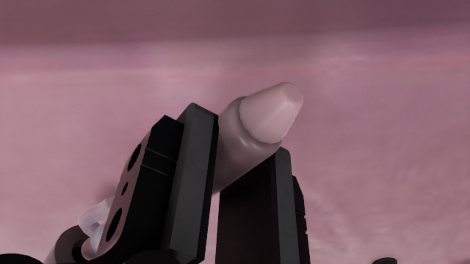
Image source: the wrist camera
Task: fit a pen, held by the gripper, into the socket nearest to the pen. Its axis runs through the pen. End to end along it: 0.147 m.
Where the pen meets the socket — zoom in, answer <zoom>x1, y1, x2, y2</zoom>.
<zoom>30, 164, 130, 264</zoom>
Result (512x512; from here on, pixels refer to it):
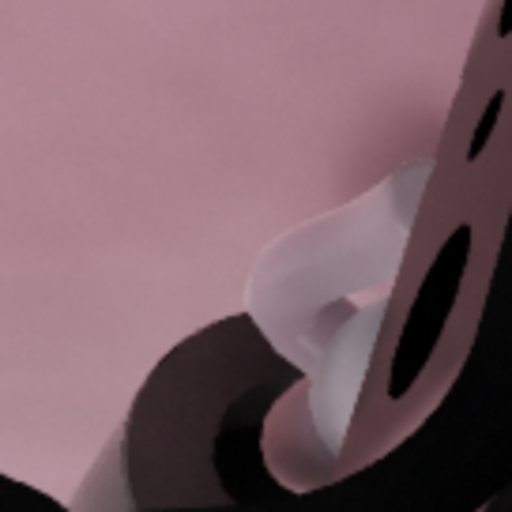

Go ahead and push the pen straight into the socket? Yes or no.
No. Swing the pen's back end 13° up in the image, pivoting on its leading end. Then guide it straight in.
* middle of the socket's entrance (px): (294, 451)
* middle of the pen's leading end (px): (316, 441)
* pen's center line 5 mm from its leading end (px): (331, 429)
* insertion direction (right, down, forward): [-0.55, 0.61, 0.57]
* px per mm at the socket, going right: 10.9
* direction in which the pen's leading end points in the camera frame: [-0.55, 0.43, 0.72]
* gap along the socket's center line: 3.3 mm
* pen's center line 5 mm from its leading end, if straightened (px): (334, 417)
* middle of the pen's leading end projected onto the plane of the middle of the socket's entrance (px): (304, 456)
